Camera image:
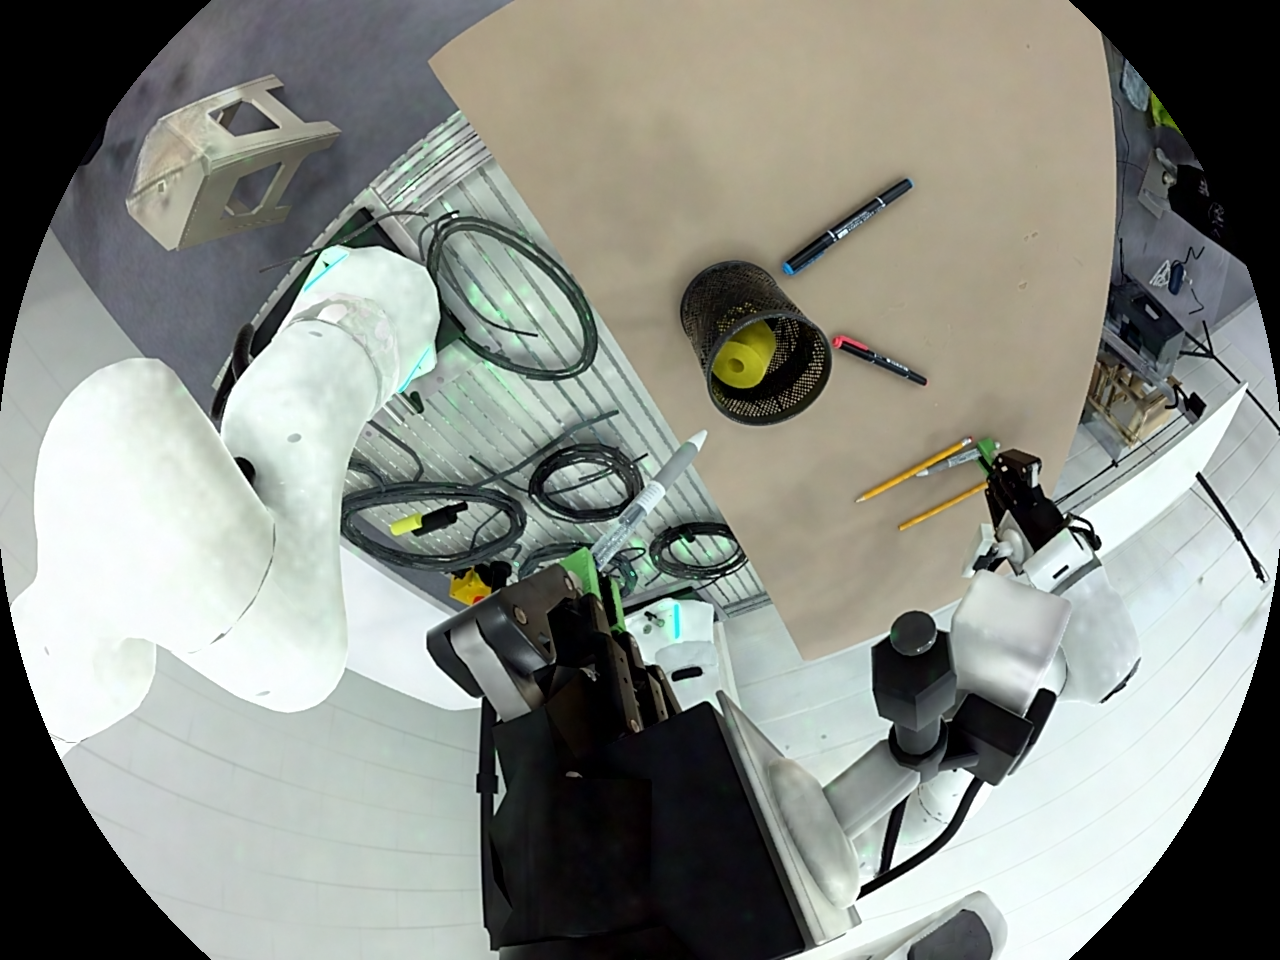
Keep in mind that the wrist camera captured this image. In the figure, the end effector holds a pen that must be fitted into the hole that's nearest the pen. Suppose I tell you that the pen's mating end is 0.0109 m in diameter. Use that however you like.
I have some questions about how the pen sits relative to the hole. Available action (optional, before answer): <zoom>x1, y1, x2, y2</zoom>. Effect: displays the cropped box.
<zoom>650, 350, 810, 510</zoom>
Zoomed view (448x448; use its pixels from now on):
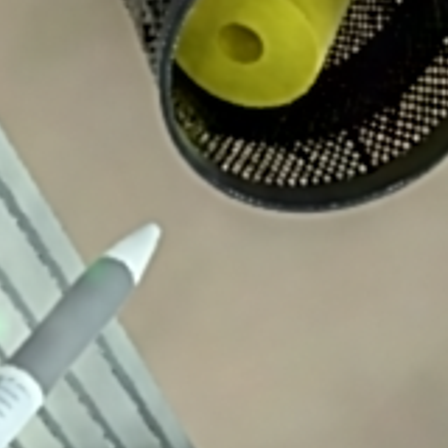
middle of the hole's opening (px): [240, 43]
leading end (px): [153, 228]
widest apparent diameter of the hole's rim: 50 px
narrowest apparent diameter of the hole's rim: 36 px
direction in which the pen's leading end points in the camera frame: [0.59, -0.66, 0.47]
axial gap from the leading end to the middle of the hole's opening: 61.2 mm
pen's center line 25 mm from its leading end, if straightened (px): [107, 313]
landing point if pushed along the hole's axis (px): [245, 59]

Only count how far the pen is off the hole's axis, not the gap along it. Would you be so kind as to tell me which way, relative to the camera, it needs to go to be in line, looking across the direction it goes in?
Toward the camera

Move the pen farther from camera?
No

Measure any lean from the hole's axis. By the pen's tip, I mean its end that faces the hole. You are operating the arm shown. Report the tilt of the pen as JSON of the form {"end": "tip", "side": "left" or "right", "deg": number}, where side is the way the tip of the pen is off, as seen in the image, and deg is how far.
{"end": "tip", "side": "right", "deg": 9}

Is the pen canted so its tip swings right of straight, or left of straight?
Right

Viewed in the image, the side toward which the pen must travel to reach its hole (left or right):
Left

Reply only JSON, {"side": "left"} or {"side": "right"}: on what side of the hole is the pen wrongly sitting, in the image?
{"side": "right"}
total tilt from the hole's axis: 9 deg
